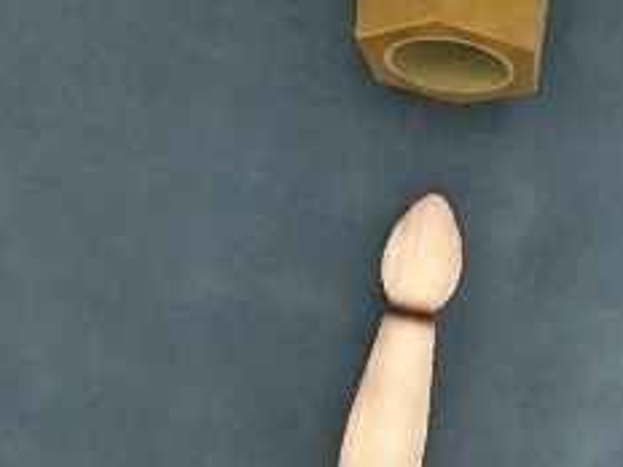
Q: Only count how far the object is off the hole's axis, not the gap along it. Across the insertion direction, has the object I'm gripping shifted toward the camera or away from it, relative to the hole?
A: It has shifted away from the camera.
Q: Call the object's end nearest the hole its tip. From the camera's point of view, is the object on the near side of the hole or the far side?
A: The far side.
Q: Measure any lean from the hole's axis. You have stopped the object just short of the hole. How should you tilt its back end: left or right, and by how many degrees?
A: Right, 5°
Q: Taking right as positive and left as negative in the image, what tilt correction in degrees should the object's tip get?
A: -5°
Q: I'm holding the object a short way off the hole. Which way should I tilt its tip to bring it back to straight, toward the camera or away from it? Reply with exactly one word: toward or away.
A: away
